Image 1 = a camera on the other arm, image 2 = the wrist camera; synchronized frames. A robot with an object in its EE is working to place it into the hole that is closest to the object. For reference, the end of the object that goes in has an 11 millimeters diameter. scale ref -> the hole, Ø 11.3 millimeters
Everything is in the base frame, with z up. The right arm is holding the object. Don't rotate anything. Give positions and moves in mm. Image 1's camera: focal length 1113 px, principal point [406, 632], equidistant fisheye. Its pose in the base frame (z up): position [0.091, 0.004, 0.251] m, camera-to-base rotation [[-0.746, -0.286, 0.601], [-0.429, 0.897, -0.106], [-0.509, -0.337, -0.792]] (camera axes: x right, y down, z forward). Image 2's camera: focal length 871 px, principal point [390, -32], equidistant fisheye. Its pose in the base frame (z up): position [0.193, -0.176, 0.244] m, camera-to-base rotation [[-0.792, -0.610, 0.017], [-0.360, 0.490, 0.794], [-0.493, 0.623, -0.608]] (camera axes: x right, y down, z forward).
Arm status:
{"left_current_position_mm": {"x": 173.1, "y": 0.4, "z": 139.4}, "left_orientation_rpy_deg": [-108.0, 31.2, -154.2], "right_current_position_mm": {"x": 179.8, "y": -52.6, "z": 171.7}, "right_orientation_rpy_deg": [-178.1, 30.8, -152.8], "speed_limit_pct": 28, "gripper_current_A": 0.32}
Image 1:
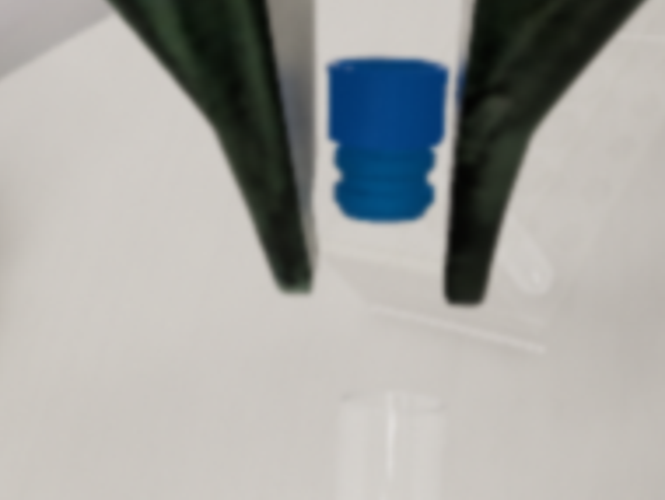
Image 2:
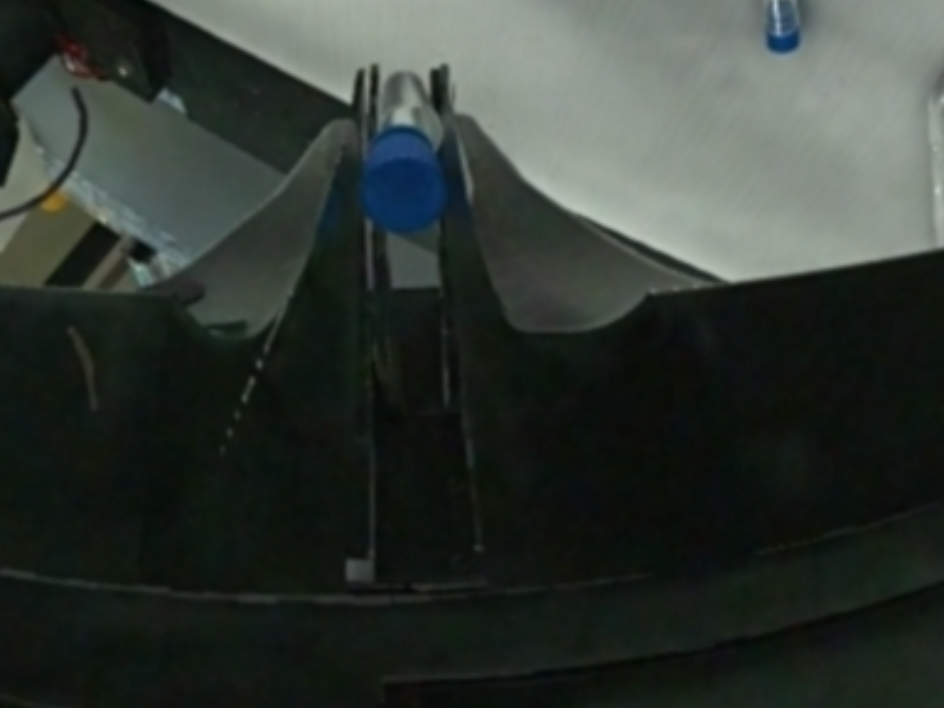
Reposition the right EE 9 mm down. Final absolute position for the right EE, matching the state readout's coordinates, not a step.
{"x": 179.8, "y": -52.6, "z": 162.7}
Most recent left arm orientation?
[-108.0, 31.2, -154.2]
